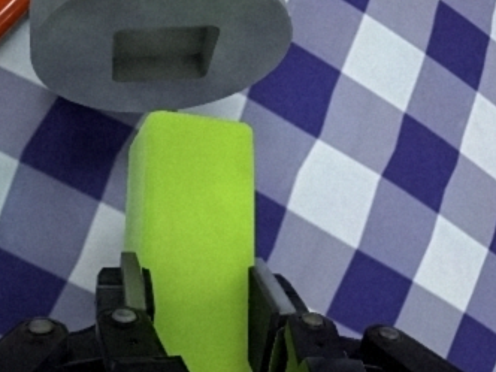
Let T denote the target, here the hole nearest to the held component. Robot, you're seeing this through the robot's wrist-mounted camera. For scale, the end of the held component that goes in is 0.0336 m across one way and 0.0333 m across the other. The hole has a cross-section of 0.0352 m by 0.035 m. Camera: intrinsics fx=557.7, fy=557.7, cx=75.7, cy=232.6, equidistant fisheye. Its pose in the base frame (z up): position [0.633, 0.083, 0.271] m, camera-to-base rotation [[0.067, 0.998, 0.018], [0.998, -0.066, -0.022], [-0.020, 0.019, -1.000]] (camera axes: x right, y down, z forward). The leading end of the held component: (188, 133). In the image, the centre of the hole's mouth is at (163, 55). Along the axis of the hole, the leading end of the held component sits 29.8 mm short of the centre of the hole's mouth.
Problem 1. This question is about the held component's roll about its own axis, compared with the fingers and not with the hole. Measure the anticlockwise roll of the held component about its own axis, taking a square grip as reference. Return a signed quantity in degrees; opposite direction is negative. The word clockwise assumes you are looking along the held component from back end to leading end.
-7
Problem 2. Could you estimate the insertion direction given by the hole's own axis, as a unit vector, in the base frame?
[-0.97, 0.00, -0.26]
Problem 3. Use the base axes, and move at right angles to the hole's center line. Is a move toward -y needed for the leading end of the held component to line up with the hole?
yes
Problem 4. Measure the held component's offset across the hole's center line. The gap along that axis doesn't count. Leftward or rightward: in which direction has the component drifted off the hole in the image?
Rightward
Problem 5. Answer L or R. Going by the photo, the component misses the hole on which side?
R
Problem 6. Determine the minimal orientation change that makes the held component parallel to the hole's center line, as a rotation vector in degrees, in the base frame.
[-2, -2, 7]
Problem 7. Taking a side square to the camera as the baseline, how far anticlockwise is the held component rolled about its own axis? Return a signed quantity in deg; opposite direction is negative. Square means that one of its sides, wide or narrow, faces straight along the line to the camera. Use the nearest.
-17
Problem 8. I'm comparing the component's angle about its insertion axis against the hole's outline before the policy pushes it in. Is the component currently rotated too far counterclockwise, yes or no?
No.
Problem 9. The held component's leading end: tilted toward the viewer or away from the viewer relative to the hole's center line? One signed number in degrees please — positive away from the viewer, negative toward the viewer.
0
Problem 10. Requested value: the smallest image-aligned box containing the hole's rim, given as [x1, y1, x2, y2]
[112, 25, 221, 83]
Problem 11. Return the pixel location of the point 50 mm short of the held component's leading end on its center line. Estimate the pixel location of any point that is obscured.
(184, 288)
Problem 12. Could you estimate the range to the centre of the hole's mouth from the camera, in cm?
19.5 cm
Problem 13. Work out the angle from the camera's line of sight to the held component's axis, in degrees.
67 degrees
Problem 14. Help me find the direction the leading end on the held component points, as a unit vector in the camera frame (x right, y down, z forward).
[0.07, -0.98, 0.21]
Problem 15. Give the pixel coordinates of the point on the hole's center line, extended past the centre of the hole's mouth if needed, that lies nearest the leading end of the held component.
(174, 134)
